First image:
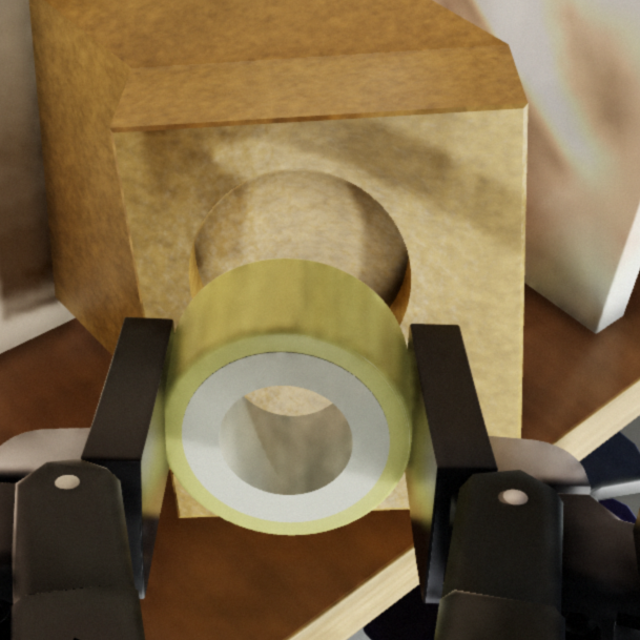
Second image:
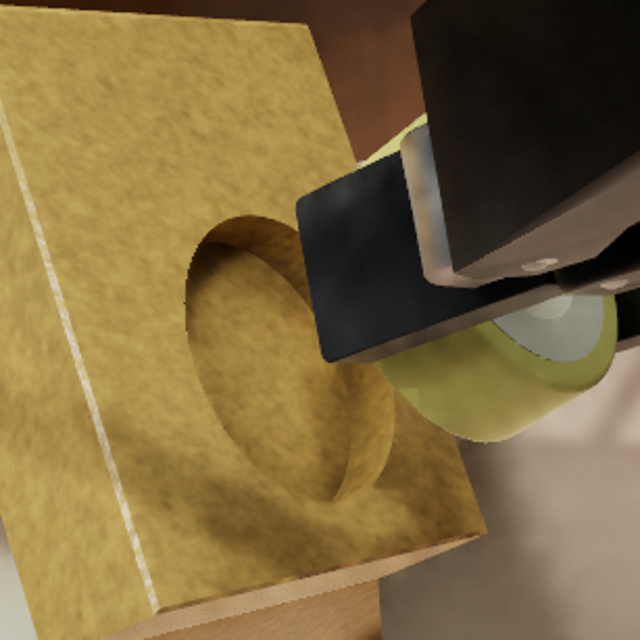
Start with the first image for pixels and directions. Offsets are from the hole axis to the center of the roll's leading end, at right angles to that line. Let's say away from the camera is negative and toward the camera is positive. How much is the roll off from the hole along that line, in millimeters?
+2.7 mm
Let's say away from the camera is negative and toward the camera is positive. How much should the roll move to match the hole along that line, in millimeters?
-2.7 mm
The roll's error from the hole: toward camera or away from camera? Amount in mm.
Toward camera, 2.7 mm.
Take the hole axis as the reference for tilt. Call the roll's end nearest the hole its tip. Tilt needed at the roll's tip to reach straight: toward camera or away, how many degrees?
Away, 5°
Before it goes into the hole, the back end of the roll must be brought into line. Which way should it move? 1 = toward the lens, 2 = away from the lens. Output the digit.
1
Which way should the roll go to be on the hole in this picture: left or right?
right
